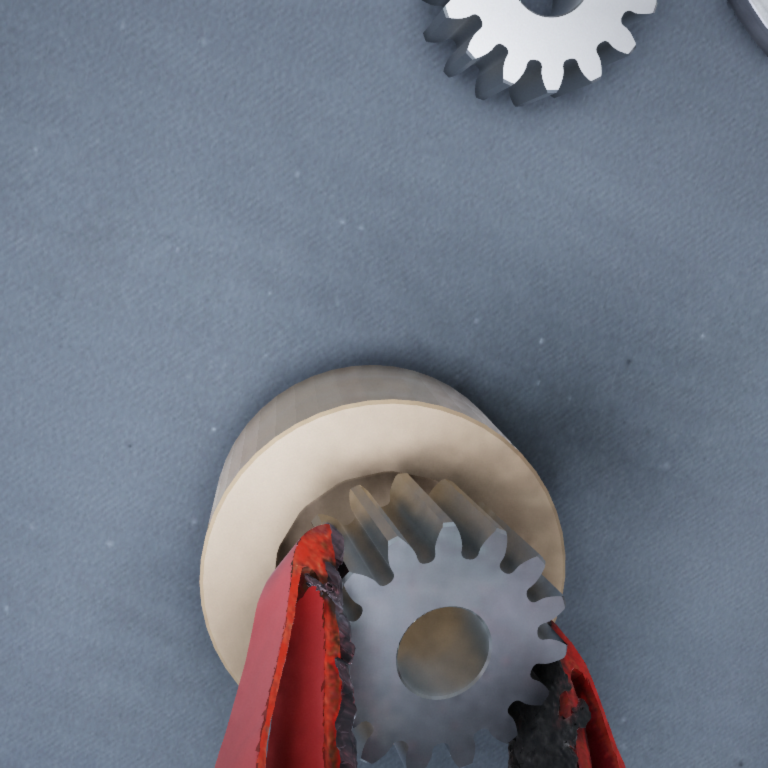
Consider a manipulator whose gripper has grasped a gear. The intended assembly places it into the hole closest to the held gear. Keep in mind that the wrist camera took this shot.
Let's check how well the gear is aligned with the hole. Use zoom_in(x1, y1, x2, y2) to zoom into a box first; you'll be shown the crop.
zoom_in(220, 330, 630, 740)
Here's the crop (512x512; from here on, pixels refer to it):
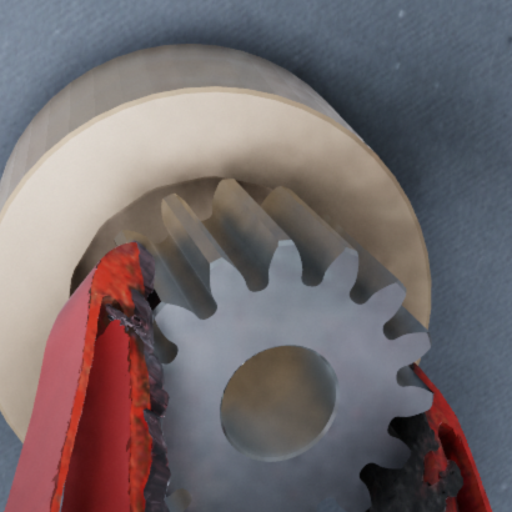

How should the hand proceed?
Swing the gear's rear end 8° left and 3° toward the camera, pivoting on its leading end. Shift the gear 2.0 mm left and 3.0 mm away from the camera. Then slide it straight in.

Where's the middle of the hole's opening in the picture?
[208, 312]

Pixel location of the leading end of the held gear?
[223, 318]

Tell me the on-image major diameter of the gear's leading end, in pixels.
292

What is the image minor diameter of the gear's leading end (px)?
257

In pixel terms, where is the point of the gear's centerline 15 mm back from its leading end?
[255, 365]

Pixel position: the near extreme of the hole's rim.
[170, 182]

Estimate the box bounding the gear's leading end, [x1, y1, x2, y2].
[80, 178, 358, 450]

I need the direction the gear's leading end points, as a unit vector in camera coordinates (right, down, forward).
[-0.26, -0.21, 0.94]

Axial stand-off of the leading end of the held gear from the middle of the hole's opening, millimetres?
10.0 mm

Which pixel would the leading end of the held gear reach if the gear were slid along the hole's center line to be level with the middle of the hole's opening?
[215, 291]
